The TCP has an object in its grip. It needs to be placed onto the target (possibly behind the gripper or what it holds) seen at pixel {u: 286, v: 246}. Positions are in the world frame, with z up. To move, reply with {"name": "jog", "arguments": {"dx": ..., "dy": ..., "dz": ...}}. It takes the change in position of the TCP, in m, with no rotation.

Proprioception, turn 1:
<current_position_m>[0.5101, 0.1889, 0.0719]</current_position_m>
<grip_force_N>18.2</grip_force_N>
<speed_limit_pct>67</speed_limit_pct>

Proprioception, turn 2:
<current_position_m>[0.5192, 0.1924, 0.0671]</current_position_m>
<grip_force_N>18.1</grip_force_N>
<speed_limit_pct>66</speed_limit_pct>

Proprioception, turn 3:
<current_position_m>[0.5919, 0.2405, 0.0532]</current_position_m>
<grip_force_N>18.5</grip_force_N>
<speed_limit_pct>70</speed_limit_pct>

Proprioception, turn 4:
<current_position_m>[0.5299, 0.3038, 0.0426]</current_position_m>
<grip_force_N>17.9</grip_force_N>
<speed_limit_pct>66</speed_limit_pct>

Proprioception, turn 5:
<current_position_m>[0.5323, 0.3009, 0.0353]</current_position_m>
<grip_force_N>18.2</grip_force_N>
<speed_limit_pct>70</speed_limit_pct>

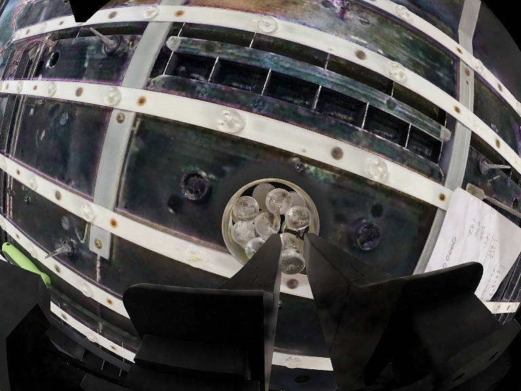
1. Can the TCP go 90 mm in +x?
{"name": "jog", "arguments": {"dx": 0.0900, "dy": 0.0000, "dz": 0.0000}}
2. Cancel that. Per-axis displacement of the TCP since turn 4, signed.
[0.0024, -0.0029, -0.0073]
